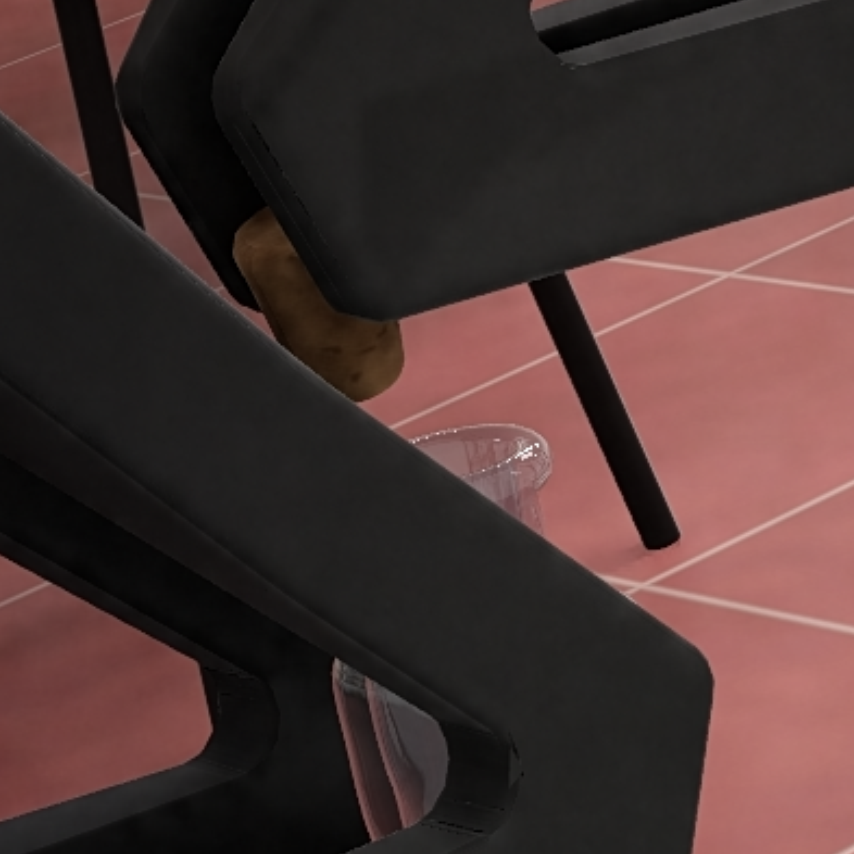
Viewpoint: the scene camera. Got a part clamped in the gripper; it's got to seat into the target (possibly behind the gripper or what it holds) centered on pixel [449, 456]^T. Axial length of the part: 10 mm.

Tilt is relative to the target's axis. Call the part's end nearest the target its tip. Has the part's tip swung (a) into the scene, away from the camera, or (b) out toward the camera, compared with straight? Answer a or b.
a
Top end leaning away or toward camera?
toward
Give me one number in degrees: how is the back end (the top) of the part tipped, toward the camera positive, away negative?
+10°
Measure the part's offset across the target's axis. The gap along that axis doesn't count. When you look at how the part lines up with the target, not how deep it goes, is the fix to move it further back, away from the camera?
Yes
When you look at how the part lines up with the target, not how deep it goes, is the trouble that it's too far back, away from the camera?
No
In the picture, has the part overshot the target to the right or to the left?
It has overshot to the left.
